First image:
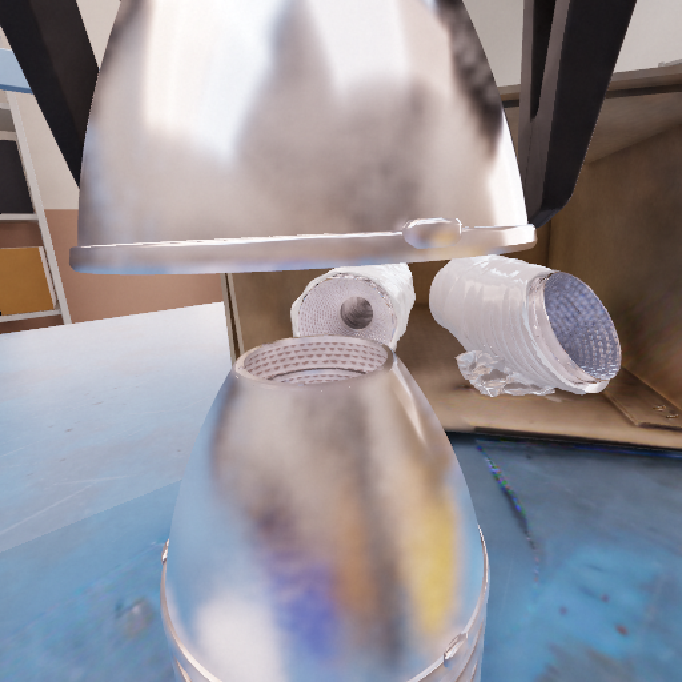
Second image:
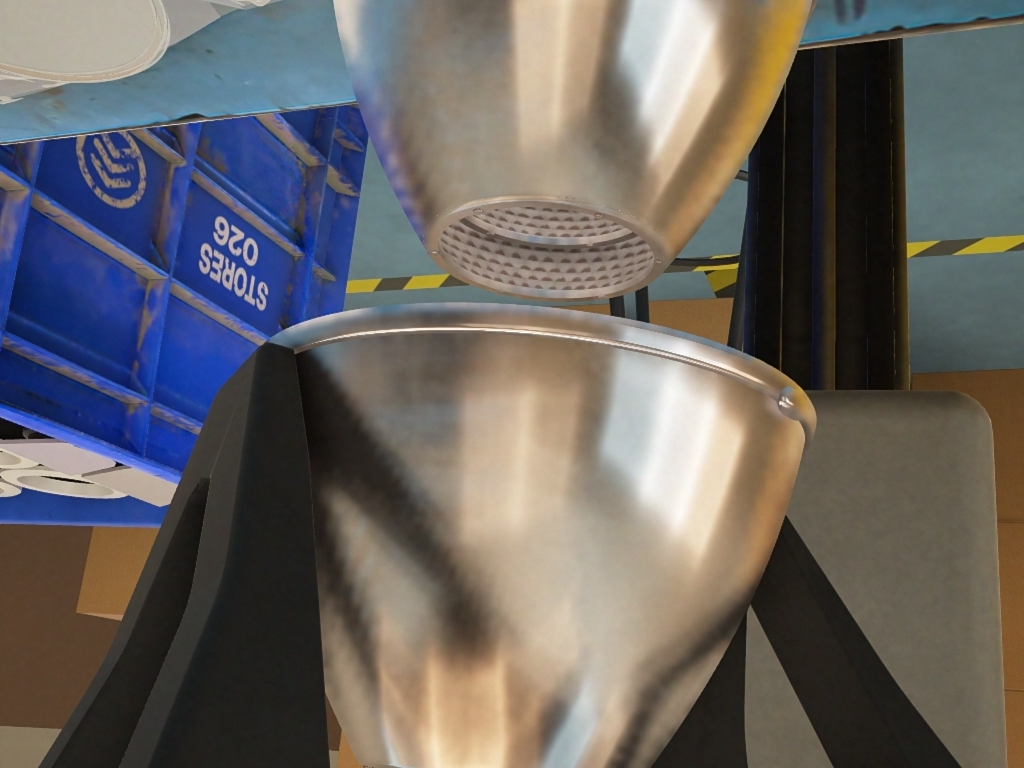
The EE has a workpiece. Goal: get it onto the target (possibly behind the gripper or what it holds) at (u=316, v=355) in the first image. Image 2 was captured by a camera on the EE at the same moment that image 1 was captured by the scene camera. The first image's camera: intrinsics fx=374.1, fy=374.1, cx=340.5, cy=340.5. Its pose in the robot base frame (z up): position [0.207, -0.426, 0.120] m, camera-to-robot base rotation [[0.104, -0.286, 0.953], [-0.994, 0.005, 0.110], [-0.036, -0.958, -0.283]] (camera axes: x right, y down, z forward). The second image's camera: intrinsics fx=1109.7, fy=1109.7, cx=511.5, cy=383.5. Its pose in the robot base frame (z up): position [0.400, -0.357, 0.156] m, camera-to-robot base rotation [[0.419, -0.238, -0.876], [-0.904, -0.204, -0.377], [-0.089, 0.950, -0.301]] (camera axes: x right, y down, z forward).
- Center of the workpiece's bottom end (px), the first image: [312, 252]
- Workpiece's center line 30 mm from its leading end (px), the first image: [299, 55]
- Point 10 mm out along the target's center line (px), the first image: [313, 306]
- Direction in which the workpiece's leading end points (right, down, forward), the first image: [0.05, 0.96, 0.27]
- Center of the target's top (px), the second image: [545, 256]
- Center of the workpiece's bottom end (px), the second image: [529, 410]
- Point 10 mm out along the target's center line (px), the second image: [539, 327]
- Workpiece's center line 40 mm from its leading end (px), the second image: [499, 734]
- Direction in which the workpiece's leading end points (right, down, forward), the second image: [0.09, -0.95, 0.31]
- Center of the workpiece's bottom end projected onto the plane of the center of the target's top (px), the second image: [542, 265]
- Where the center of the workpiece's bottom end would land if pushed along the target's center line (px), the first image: [318, 359]
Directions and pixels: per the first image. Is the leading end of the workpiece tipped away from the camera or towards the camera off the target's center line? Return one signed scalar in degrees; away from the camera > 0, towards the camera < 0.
-0.6
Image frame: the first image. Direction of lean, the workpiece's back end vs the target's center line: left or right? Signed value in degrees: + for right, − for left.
-0.5
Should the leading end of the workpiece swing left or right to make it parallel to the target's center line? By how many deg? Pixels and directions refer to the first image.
Left, 0.5°
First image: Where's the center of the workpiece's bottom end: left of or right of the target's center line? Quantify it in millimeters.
Right, 0.4 mm
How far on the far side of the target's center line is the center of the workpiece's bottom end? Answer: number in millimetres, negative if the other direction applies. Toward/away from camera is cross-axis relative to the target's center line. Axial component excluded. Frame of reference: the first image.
-2.8
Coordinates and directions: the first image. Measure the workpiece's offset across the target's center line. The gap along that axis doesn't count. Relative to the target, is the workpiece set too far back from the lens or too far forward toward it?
Too far forward toward the lens, 2.8 mm.
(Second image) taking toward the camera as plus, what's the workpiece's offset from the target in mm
-2.8 mm
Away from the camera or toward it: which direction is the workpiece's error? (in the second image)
Away from the camera.
